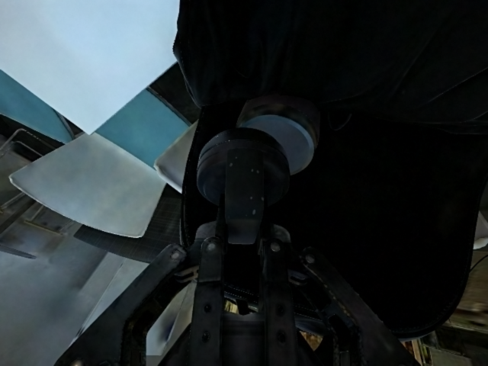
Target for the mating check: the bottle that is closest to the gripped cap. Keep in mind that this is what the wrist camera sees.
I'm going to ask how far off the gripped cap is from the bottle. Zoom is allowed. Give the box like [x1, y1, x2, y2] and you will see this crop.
[170, 20, 400, 250]
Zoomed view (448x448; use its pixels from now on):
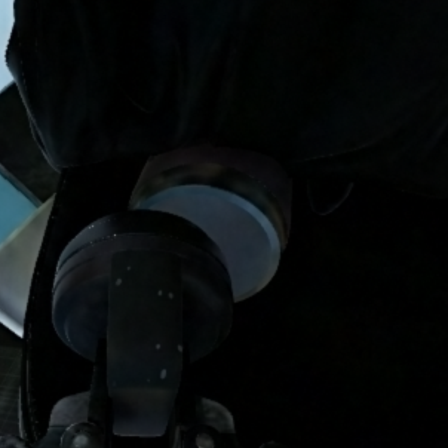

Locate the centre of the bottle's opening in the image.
x=197, y=255

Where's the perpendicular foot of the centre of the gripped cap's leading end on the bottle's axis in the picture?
x=190, y=285

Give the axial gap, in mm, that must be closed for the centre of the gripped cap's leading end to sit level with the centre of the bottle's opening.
20.8 mm

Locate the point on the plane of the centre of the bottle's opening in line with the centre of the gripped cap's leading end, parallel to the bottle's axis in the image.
x=153, y=241

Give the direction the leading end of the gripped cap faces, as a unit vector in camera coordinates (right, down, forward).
[0.01, -0.82, 0.57]

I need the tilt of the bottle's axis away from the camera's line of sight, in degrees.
43°

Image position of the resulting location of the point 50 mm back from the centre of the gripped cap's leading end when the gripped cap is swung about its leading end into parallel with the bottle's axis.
x=110, y=361

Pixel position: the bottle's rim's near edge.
x=220, y=197

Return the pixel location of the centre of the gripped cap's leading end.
x=143, y=270

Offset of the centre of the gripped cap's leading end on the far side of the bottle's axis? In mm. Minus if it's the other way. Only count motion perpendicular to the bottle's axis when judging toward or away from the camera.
-0.9

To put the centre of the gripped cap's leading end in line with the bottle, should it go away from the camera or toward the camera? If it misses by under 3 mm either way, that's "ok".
ok
